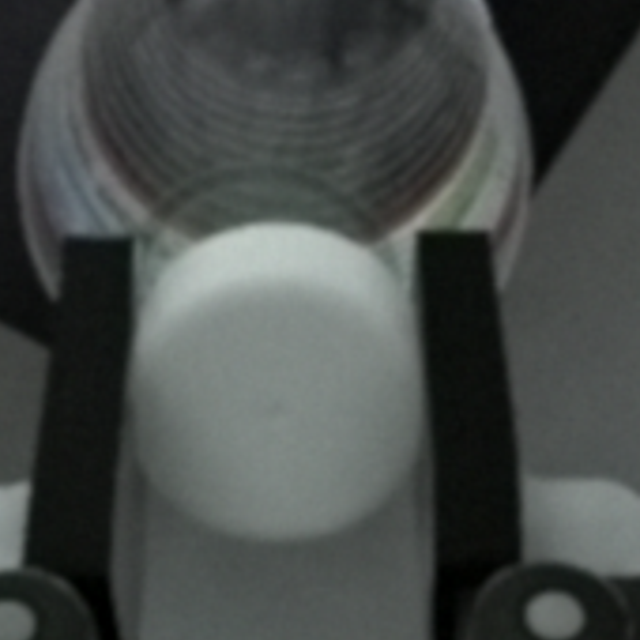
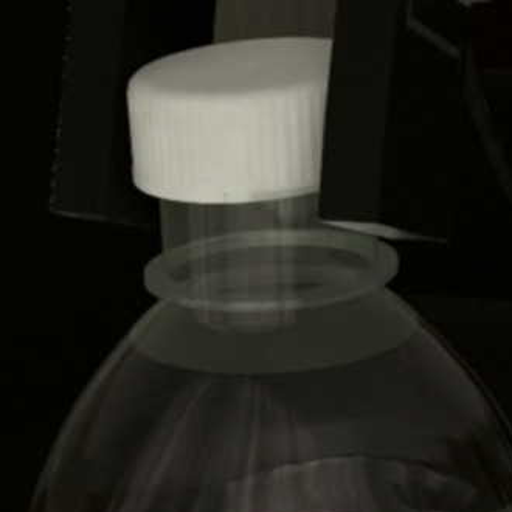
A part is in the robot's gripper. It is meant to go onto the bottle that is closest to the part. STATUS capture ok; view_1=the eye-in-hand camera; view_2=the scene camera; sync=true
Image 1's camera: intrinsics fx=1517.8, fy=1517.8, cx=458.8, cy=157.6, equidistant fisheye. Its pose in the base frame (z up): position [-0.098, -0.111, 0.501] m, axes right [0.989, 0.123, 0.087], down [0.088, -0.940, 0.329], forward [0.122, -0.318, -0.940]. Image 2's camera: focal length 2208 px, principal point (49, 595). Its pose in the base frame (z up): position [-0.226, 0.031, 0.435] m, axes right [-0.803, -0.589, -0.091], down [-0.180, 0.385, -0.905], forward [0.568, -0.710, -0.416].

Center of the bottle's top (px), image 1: (261, 300)
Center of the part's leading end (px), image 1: (278, 362)
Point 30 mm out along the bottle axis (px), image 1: (249, 453)
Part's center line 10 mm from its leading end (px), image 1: (277, 410)
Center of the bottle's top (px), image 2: (270, 261)
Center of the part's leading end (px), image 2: (257, 165)
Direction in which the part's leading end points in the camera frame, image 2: [0.12, 0.89, 0.44]
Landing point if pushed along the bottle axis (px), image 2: (261, 255)
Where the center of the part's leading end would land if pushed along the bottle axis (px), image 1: (280, 315)
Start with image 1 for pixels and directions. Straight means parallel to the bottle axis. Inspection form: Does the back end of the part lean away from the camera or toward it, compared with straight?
The back end leans 2° toward the camera.
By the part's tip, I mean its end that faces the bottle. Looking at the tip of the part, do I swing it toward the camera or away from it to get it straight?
Toward
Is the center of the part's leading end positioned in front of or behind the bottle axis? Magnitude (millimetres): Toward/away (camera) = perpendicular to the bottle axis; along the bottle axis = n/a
Behind, 1.6 mm
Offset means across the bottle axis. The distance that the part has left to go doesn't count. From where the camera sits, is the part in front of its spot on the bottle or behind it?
behind
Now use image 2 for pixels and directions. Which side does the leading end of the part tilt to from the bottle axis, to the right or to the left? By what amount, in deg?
Right, 1 deg
